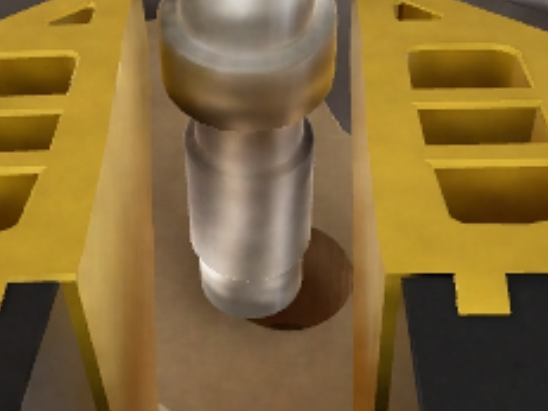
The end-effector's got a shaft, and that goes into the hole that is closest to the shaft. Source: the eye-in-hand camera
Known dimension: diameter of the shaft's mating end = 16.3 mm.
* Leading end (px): (251,280)
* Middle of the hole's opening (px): (286,275)
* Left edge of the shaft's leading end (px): (201,279)
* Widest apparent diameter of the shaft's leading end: 100 px
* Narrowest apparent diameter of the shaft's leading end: 80 px
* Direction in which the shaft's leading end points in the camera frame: [0.01, 0.64, 0.77]
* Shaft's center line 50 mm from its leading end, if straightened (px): (246,12)
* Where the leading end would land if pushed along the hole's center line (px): (251,292)
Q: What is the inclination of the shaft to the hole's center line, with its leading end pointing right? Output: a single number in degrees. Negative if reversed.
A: 0
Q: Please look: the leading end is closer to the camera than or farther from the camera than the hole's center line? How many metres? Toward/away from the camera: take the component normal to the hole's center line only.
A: Closer, 0.0031 m
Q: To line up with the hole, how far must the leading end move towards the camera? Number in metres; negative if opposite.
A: -0.0031
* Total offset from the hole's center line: 0.0059 m
